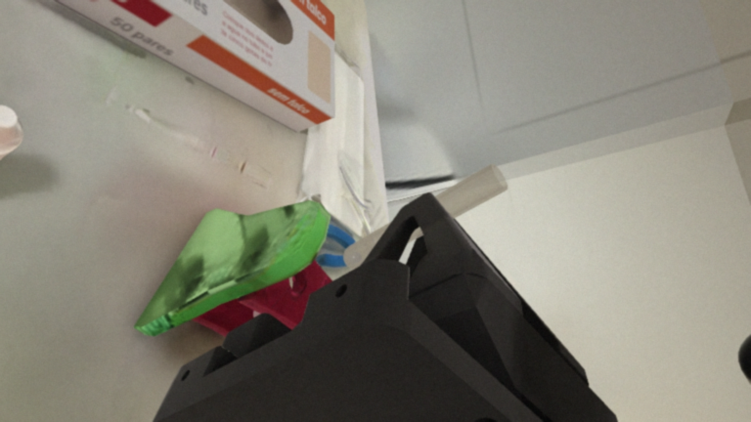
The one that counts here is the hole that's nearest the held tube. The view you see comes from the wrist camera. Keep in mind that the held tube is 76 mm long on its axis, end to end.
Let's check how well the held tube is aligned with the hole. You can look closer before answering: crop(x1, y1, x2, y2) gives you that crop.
crop(210, 170, 430, 390)
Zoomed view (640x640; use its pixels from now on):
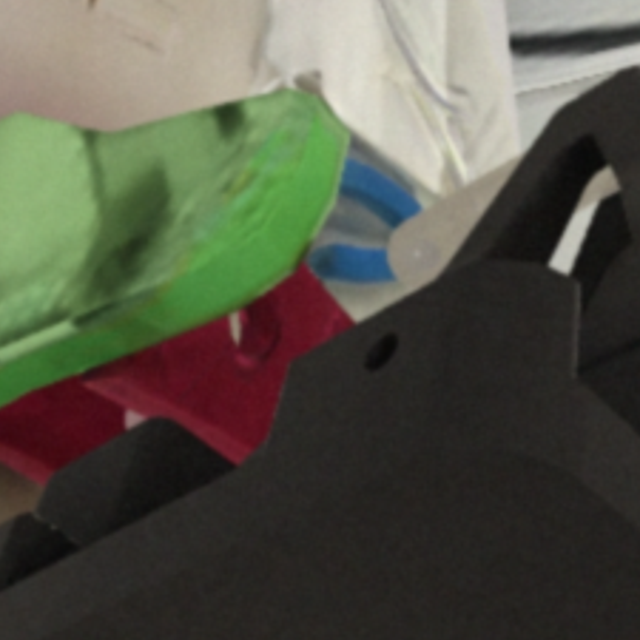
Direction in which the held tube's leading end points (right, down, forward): [-0.75, 0.46, 0.48]
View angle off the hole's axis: 49°
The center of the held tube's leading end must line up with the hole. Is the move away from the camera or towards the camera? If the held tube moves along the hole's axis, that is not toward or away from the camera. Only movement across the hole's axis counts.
Away
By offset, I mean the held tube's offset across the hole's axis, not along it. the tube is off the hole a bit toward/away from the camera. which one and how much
toward, 9.4 mm
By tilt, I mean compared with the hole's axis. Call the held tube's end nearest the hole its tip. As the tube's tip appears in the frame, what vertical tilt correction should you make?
Tip tilted up
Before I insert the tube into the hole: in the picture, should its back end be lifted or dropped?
Dropped
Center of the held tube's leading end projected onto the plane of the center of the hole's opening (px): [215, 302]
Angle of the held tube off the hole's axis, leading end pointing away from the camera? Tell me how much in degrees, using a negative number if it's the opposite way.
3
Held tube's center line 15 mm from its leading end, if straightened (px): [481, 250]
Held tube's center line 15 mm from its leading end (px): [471, 226]
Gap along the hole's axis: 37.0 mm
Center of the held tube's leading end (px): [397, 267]
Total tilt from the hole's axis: 15°
